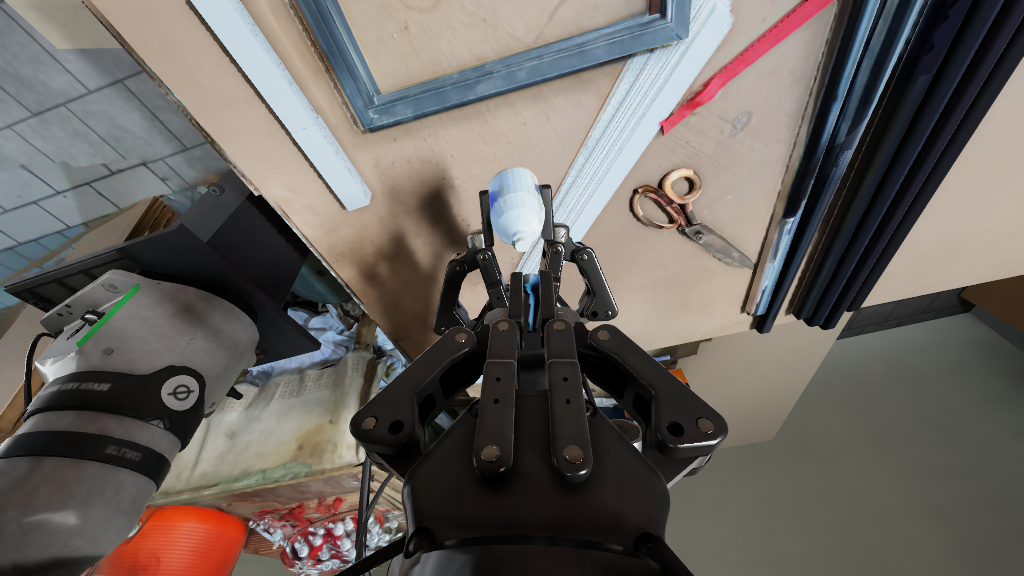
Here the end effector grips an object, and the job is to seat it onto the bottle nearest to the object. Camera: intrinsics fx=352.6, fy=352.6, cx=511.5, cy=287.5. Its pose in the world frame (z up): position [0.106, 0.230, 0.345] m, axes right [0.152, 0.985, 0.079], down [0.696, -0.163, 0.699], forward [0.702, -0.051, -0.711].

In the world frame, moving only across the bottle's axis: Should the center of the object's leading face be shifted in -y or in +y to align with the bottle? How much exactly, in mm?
1.6 mm -y

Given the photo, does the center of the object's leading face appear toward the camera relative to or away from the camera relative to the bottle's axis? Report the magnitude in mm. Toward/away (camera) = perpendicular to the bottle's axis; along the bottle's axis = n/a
0.0 mm

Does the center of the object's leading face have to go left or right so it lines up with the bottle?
left

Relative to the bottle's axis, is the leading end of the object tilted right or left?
right

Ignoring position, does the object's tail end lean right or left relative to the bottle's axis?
left

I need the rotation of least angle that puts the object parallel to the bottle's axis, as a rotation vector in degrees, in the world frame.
[-10, -12, 0]

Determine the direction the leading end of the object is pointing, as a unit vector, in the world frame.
[-0.21, 0.17, -0.96]

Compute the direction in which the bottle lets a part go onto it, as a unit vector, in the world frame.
[0.00, 0.00, -1.00]

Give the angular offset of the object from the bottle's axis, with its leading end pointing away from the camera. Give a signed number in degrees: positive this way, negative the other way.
-12

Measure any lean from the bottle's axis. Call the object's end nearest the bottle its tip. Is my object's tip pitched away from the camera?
No.

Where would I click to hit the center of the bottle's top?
(522, 246)

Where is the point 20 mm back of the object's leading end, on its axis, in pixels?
(529, 311)

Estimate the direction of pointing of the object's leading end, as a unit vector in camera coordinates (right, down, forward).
[0.06, -0.85, 0.53]

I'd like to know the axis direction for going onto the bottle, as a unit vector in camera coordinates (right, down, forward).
[-0.08, -0.70, 0.71]

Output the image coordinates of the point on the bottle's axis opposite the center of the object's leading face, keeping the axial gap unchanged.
(528, 280)

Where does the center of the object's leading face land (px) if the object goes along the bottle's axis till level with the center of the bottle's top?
(525, 245)

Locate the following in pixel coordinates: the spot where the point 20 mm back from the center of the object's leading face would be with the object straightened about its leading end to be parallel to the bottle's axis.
(535, 306)
